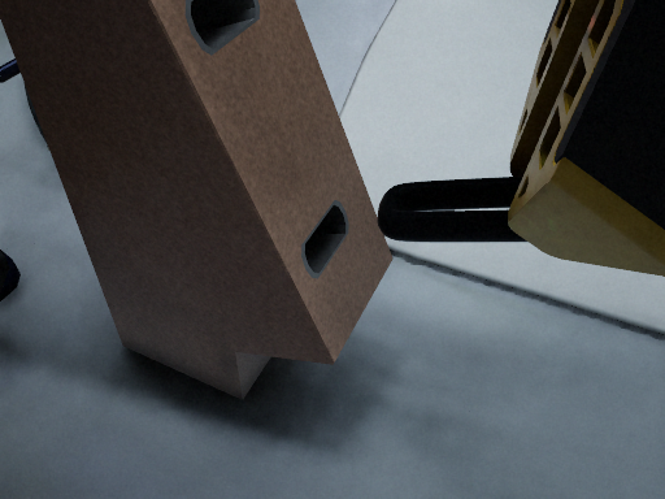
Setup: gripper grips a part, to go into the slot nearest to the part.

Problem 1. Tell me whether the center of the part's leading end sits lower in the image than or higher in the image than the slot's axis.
Higher
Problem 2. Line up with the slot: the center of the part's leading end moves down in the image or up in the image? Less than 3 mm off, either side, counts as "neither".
Down
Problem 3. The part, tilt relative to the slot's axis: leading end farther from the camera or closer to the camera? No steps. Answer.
Closer
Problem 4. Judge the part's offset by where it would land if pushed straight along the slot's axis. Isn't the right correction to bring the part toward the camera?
No
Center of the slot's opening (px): [326, 238]
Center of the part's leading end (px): [378, 212]
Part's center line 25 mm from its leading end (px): [474, 209]
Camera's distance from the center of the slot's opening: 17.1 cm
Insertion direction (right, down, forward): [-0.84, -0.01, 0.55]
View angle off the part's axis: 77°
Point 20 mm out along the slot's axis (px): [388, 238]
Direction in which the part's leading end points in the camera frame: [-0.96, 0.01, 0.29]
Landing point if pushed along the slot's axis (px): [324, 214]
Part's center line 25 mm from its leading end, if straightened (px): [468, 209]
